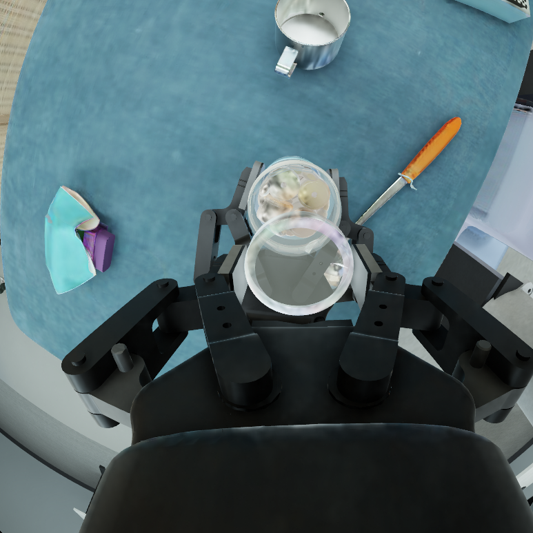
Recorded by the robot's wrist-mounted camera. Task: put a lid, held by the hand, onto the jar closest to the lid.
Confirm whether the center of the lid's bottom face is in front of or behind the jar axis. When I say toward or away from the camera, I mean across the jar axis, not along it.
behind

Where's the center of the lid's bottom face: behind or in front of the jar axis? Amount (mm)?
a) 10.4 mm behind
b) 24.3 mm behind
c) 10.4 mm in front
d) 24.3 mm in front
b
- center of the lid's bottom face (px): x=299, y=261
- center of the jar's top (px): x=296, y=212
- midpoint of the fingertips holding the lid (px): x=299, y=263
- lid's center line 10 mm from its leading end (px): x=299, y=269
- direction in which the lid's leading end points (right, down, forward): [-0.01, -0.32, 0.95]
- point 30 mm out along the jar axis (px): x=297, y=228
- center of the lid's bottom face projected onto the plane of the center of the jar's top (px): x=298, y=253
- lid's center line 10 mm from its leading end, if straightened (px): x=299, y=269
